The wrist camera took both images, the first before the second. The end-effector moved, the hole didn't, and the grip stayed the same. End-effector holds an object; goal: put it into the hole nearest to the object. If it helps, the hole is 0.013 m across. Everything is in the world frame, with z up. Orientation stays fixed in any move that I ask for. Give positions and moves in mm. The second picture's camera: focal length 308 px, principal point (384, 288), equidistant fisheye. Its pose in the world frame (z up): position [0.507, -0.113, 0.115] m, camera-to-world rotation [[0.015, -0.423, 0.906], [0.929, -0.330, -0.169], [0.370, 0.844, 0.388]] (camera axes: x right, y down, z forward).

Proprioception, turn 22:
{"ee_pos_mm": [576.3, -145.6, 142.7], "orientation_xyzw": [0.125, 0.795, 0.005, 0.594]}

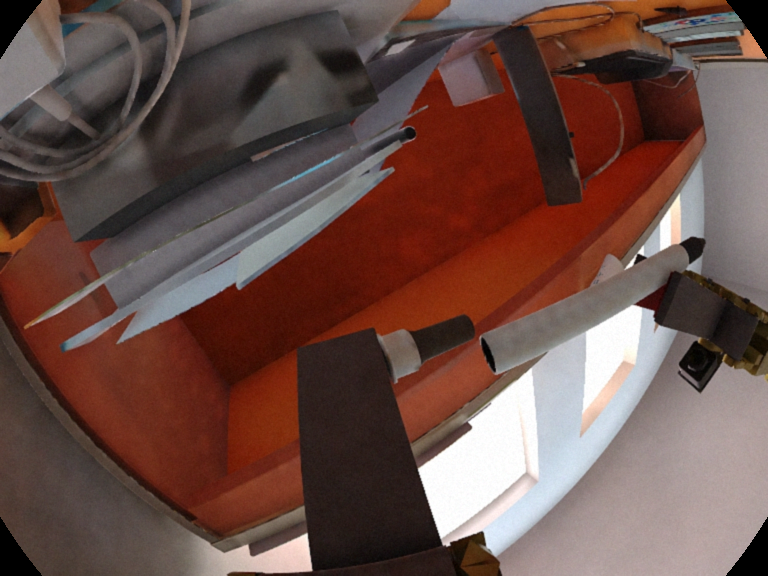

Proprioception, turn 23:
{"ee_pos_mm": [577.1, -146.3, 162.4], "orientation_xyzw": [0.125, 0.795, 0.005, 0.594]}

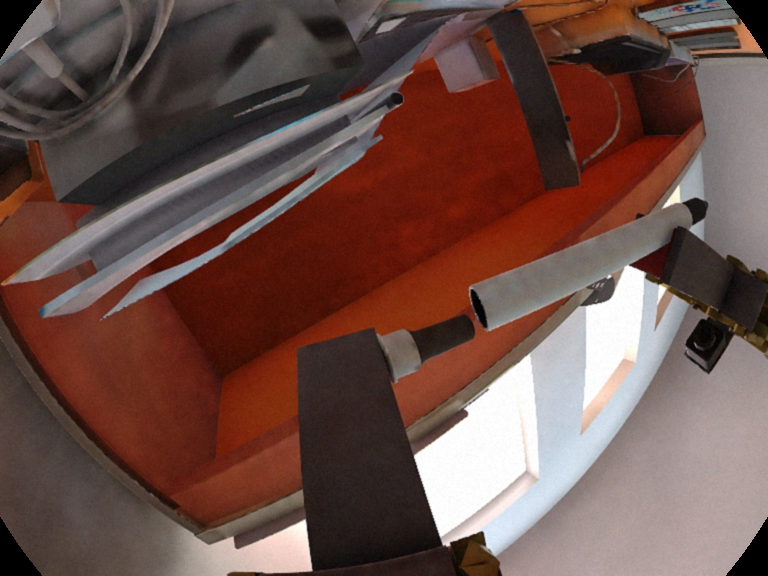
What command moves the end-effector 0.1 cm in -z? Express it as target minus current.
[0.0, 0.0, -1.0]
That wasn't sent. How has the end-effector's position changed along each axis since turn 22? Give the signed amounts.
[0.8, -0.7, 19.7]
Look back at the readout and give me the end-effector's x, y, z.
[577.1, -146.3, 162.4]
